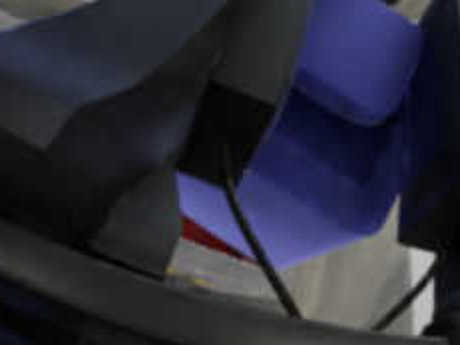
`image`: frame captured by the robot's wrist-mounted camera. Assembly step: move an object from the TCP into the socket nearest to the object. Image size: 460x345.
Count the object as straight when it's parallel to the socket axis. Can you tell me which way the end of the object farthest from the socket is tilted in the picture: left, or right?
Left

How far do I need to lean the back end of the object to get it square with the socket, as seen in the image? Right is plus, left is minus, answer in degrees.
3°

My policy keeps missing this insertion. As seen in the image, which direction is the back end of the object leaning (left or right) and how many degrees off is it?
Left, 3 degrees

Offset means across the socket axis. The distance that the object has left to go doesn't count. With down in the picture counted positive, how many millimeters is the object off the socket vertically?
1.4 mm

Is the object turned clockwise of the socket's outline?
Yes.

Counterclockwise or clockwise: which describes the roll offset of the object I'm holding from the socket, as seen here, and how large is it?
Clockwise, 14°.

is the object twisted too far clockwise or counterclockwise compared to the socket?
clockwise

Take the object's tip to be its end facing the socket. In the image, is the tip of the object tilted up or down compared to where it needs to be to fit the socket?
down

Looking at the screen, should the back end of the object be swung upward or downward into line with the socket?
downward

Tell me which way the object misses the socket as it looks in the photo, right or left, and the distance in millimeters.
Left, 10.8 millimeters

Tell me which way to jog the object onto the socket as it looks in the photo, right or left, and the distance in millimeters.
Right, 10.8 millimeters

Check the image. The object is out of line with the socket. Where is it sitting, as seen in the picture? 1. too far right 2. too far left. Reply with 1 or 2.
2
